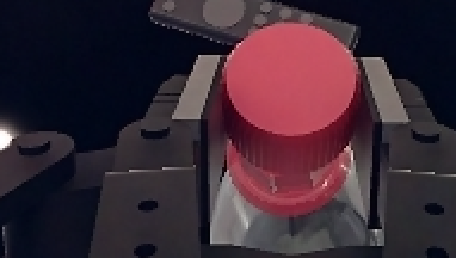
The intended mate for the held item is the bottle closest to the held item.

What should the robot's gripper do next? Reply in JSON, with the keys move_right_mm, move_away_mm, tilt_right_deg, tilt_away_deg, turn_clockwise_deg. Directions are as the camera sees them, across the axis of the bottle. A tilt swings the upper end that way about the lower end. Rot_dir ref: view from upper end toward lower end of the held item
{"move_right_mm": -1.9, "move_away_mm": -0.5, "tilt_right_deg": -5, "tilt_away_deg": -3, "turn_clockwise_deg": 0}
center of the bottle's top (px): (284, 126)
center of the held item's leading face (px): (290, 111)
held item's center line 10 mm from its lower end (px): (290, 90)
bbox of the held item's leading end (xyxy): [223, 55, 356, 175]
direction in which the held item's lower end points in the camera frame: [-0.02, 0.61, 0.79]
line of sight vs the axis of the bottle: 23°
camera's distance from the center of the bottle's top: 16.1 cm
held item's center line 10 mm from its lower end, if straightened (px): (287, 92)
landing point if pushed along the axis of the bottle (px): (292, 123)
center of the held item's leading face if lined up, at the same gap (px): (282, 115)
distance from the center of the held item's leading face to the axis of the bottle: 2.0 mm
